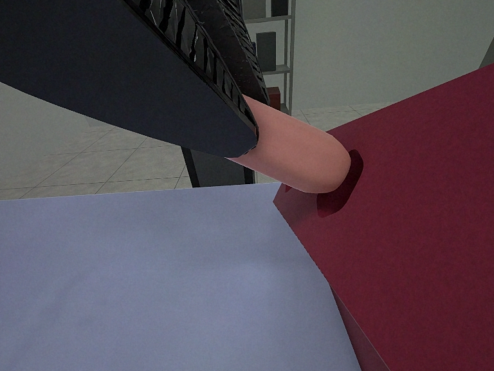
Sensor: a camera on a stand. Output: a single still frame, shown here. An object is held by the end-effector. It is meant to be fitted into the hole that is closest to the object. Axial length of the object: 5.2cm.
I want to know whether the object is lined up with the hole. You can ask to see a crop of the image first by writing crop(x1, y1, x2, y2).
crop(240, 70, 440, 270)
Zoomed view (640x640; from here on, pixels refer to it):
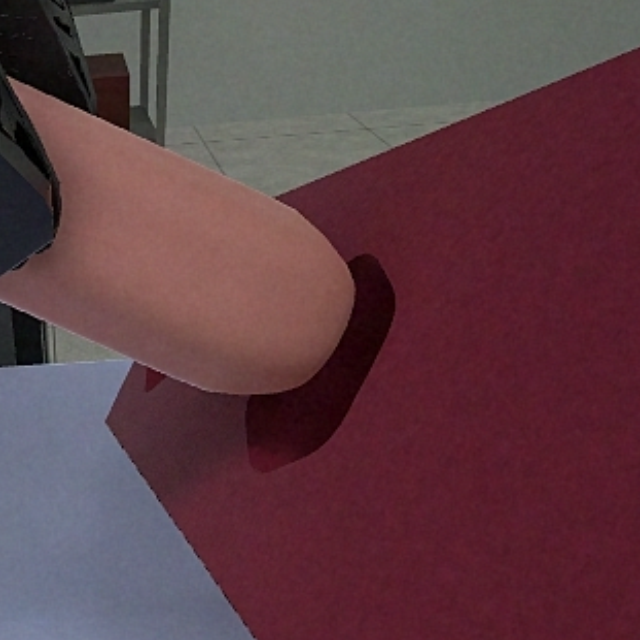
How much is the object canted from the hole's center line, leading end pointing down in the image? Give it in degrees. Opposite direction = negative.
-1
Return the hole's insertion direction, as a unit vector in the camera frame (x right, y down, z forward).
[0.91, 0.42, 0.04]
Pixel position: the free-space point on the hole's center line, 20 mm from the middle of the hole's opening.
[145, 286]
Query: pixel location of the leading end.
[316, 332]
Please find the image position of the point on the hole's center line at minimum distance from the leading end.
[294, 357]
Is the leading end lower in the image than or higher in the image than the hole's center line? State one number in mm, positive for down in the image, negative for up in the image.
-3
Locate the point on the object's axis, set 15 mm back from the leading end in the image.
[188, 274]
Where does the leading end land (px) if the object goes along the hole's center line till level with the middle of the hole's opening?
[331, 339]
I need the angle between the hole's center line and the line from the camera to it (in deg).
67
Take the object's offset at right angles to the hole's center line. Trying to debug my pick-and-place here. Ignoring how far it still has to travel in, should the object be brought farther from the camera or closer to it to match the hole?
Farther
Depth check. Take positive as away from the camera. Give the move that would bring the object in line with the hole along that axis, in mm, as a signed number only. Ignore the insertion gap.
+2
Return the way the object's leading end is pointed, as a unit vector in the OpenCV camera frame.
[0.92, 0.40, 0.04]
